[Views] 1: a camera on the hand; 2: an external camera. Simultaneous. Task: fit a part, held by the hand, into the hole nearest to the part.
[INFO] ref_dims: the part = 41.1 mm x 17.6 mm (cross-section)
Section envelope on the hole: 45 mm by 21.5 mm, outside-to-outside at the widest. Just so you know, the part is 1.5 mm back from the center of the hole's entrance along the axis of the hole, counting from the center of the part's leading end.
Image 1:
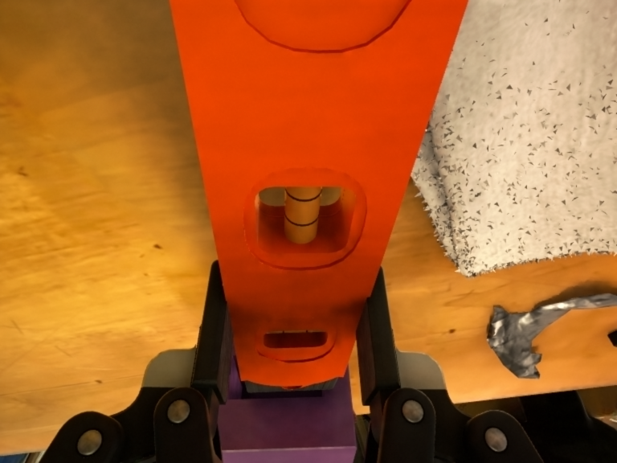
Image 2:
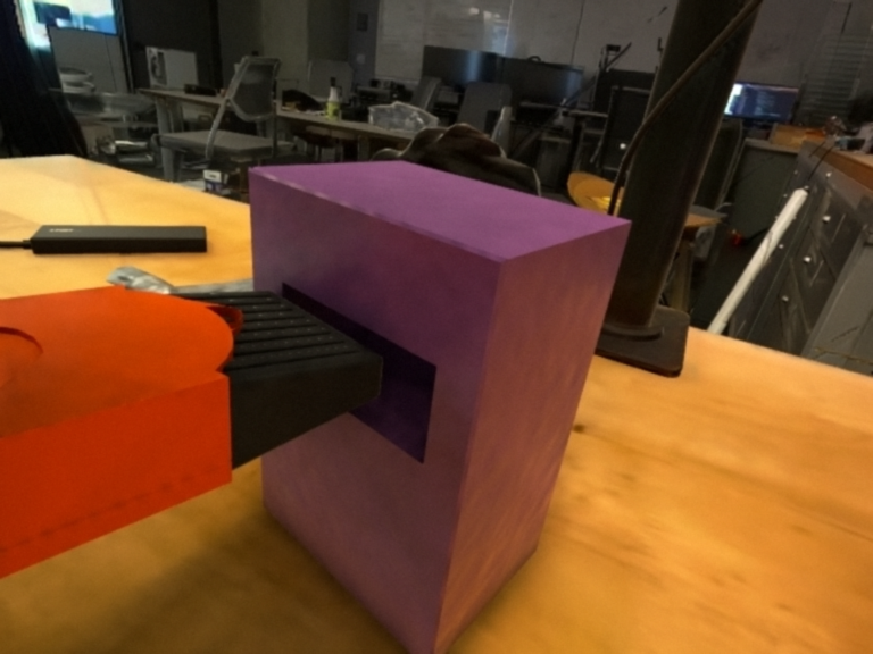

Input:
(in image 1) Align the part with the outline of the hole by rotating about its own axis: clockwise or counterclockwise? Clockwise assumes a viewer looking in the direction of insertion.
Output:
Clockwise
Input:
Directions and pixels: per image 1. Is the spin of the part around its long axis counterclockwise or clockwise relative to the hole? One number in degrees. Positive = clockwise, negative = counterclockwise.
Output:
-2.0
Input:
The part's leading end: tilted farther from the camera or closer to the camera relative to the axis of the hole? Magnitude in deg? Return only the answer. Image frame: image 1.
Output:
3.4 deg farther
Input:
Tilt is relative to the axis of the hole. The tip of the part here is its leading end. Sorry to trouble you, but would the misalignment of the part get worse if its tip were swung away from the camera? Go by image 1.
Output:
Yes
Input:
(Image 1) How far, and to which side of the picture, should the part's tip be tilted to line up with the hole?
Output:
3.2° to the right
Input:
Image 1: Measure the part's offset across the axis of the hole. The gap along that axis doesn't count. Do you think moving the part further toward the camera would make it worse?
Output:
Yes
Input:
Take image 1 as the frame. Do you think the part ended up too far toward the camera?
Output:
Yes
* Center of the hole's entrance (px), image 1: (277, 375)
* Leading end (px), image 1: (290, 382)
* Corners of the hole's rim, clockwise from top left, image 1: (232, 355), (323, 353), (325, 396), (227, 399)
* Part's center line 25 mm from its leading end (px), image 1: (291, 361)
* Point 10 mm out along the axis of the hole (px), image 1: (275, 366)
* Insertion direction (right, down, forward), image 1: [0.01, 0.69, 0.73]
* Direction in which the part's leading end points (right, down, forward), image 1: [-0.06, 0.65, 0.76]
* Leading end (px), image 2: (321, 337)
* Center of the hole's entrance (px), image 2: (346, 366)
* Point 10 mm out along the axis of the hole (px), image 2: (305, 383)
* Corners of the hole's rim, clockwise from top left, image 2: (281, 281), (437, 366), (423, 465), (282, 366)
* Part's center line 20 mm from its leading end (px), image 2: (224, 361)
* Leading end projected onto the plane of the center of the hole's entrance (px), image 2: (327, 335)
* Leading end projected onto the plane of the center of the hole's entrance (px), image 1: (290, 384)
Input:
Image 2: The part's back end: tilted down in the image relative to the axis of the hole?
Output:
No
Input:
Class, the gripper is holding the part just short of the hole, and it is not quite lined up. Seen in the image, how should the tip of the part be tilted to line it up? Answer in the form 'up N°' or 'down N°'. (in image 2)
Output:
up 4.5°
